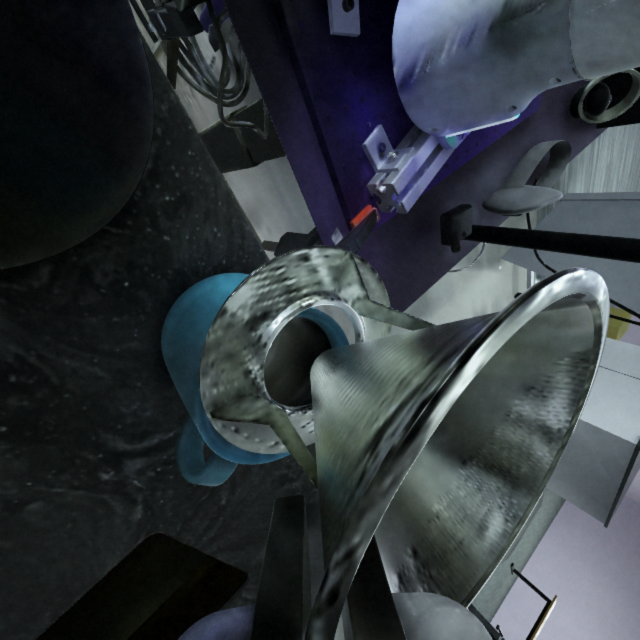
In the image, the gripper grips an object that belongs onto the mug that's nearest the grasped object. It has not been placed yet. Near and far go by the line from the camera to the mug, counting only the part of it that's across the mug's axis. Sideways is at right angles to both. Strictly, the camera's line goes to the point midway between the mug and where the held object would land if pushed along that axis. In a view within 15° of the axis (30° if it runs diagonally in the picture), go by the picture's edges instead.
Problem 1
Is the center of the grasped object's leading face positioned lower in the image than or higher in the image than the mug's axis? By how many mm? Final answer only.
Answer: 19 mm higher
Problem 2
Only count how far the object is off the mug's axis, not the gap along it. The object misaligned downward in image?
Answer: No
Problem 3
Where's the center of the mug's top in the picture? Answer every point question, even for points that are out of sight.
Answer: (286, 389)
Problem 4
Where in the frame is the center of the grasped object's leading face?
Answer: (312, 356)
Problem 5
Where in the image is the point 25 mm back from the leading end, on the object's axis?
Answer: (348, 383)
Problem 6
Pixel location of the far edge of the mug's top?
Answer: (330, 422)
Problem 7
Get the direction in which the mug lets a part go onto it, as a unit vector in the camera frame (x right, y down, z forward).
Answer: [-0.56, -0.30, 0.77]
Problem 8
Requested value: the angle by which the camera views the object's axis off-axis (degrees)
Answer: 43
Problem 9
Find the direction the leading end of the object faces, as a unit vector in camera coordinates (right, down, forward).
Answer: [-0.57, -0.32, 0.76]
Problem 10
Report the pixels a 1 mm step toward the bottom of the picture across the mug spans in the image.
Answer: 2.2
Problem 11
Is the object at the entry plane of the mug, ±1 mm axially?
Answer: no
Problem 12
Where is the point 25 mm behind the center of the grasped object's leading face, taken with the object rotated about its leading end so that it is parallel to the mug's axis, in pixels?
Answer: (348, 382)
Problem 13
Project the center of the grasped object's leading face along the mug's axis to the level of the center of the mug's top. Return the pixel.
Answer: (302, 349)
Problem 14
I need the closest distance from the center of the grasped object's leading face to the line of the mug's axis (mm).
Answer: 21
